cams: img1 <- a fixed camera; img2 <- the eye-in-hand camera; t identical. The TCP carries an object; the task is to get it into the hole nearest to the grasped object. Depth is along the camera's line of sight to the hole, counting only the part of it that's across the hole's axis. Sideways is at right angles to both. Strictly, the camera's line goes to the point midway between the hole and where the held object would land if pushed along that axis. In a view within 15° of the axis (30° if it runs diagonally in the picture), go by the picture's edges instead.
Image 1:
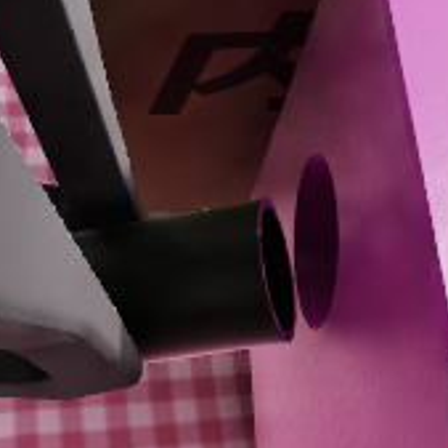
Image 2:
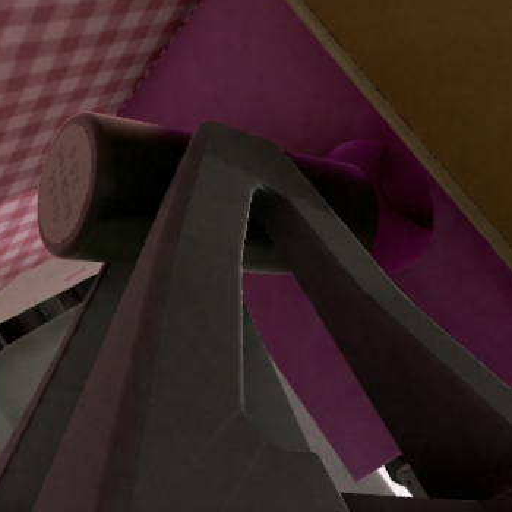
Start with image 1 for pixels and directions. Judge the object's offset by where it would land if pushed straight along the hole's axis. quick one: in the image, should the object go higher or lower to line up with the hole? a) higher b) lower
a
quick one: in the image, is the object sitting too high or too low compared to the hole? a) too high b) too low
b
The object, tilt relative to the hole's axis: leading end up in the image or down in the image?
Up
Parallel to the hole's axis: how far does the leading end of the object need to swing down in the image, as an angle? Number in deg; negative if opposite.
10
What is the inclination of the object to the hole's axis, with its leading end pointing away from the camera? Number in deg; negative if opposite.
-24
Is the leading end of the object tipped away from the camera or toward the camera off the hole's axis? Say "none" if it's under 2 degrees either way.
Toward
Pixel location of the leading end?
[278, 268]
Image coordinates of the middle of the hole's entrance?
[313, 240]
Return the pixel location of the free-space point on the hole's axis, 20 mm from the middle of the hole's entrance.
[179, 238]
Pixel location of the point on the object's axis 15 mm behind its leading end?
[181, 284]
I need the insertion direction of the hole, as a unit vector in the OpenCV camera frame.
[0.99, 0.03, 0.16]
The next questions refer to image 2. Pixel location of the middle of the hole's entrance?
[370, 207]
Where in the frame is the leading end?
[337, 219]
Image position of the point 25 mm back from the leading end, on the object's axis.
[228, 205]
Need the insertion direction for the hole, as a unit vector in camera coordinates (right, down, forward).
[0.55, -0.14, 0.82]
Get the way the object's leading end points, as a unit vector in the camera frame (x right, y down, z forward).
[0.75, 0.21, 0.63]
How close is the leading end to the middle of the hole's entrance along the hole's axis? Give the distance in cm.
0.5 cm
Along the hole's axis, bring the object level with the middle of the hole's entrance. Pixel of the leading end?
[352, 211]
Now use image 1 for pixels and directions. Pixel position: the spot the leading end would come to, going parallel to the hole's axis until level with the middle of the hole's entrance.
[314, 269]
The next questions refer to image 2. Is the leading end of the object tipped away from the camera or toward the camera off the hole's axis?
Toward
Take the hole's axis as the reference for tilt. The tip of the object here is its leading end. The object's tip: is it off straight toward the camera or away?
Toward, by 5°.
